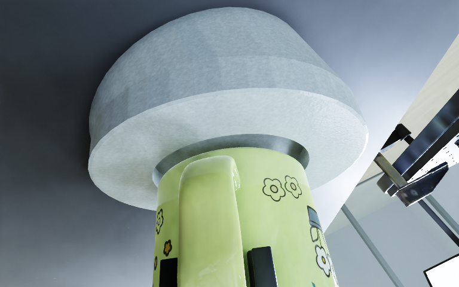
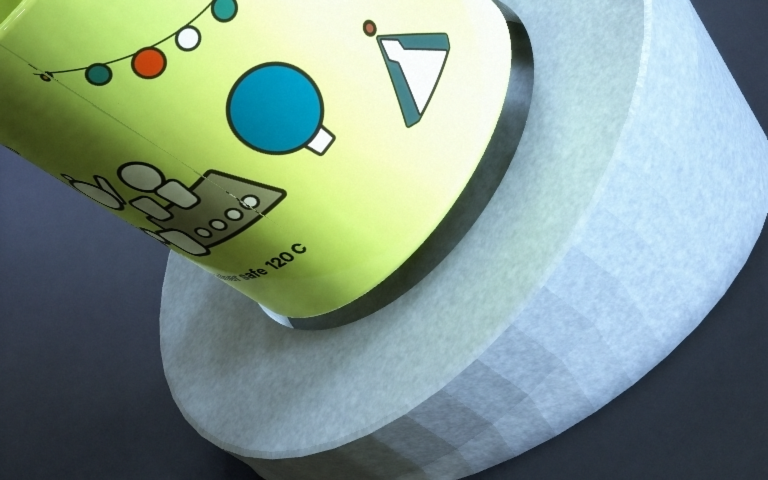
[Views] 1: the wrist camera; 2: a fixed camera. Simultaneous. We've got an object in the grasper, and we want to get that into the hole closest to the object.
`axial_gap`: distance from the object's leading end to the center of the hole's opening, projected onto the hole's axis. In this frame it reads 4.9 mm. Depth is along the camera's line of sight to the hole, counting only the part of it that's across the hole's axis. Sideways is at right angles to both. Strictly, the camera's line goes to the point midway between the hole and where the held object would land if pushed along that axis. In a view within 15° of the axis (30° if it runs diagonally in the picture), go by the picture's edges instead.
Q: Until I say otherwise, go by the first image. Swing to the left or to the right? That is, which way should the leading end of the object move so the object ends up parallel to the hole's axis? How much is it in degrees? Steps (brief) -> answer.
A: Leading end at (232, 186)
50 mm back along its center line: (243, 280)
If it were straight, that would be at (244, 281)
The difference has a component of 1.6 px to the left
At about 2.05 px/mm, that's 1.6 / 2.05 = 0.8 mm
Its back end leans asin(0.8 / 50) = 1° that way, so its leading end points to the right
Answer: Left, 1°

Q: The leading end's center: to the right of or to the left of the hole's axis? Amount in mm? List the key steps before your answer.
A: Leading end at (232, 186), hole at (231, 174)
Gap along the axis ≈ 4.9 mm
Pushed straight in, it lands at (231, 178)
Its miss has a component of 1.4 px to the left
Scale that way ≈ 1.74 px/mm
Offset = 1.4 / 1.74 = 0.8 mm
Answer: Left, 0.8 mm

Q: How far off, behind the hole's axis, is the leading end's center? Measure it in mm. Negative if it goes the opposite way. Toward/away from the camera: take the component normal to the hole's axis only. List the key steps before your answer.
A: The first image: leading end at (232, 186), hole at (231, 174)
The second image: leading end at (378, 154), hole at (382, 157)
Let g be the gap along the axis, d the offset away from the first image's camera, and s the offset to the right in the first image
s ≈ -0.8 mm
In the first image it looks 6.8 mm out along the axis: 0.92 g + 0.39 d = 6.8
In the second image it looks 1.1 mm out along the axis: 0.85 g - 0.52 d + 0.07 s = 1.1
Solving: g = 4.9 mm, d = 5.8 mm
Answer: 5.8

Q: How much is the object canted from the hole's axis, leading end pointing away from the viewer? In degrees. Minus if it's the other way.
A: 5
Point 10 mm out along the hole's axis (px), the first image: (234, 191)
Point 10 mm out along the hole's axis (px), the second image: (352, 134)
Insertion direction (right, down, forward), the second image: [0.68, 0.49, 0.55]
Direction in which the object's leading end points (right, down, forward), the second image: [0.73, 0.50, 0.47]
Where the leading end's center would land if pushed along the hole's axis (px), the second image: (394, 166)

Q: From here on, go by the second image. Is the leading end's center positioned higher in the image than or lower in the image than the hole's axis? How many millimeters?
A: 0.0 mm

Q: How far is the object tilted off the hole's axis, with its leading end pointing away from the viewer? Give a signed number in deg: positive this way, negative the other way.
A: -5

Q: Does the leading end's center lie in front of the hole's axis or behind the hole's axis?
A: In front
